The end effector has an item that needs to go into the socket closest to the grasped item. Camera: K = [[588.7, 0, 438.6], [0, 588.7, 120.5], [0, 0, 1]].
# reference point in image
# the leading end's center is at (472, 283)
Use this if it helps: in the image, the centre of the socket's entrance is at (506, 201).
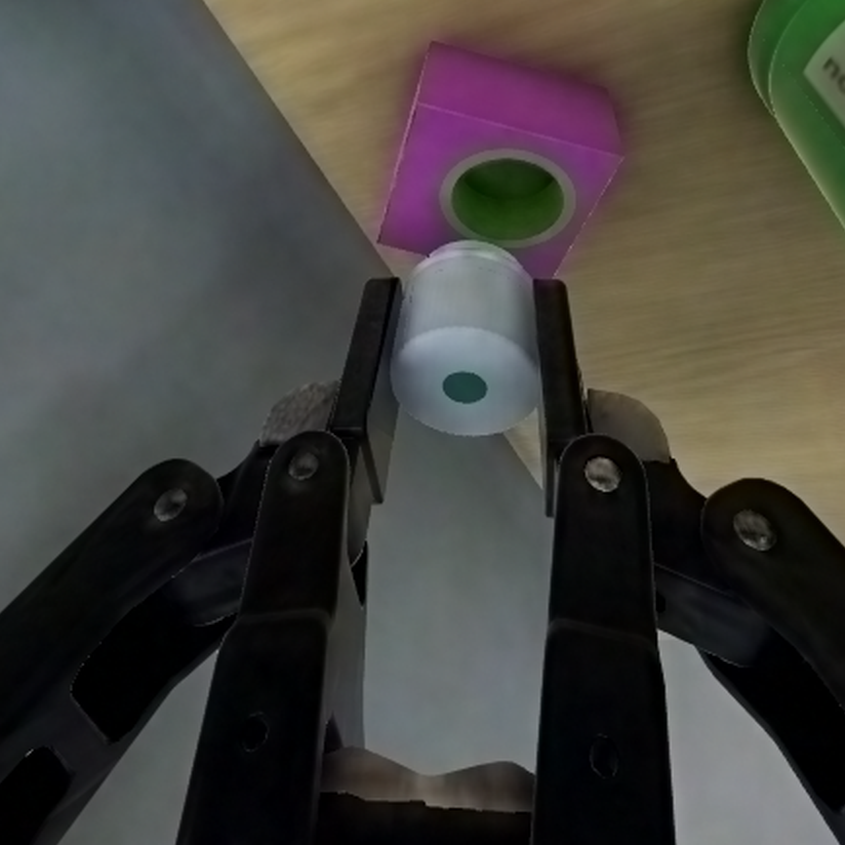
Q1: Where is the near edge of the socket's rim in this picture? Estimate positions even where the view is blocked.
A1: (509, 158)

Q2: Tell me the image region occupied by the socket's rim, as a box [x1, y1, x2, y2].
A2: [451, 158, 563, 240]

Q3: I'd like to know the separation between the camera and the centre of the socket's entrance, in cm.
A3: 16.8 cm

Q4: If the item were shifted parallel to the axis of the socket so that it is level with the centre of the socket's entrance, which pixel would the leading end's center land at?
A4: (478, 189)

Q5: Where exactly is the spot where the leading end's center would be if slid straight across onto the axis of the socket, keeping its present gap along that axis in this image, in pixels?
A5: (506, 297)

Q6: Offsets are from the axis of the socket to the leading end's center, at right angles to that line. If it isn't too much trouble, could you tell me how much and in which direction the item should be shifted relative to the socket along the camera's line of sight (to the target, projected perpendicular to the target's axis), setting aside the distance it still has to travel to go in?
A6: 4.1 mm away from the camera

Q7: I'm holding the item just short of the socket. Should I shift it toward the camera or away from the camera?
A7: I should shift it away from the camera.

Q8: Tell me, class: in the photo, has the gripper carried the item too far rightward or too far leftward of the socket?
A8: It has carried it too far leftward.

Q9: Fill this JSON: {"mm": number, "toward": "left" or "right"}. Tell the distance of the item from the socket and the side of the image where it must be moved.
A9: {"mm": 8.1, "toward": "right"}

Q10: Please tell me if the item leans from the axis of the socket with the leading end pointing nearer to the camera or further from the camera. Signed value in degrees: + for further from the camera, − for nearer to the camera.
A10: 10

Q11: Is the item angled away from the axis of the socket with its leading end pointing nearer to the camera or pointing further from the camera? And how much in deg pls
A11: Further, 10°

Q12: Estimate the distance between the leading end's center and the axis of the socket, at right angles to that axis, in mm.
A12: 9.1 mm
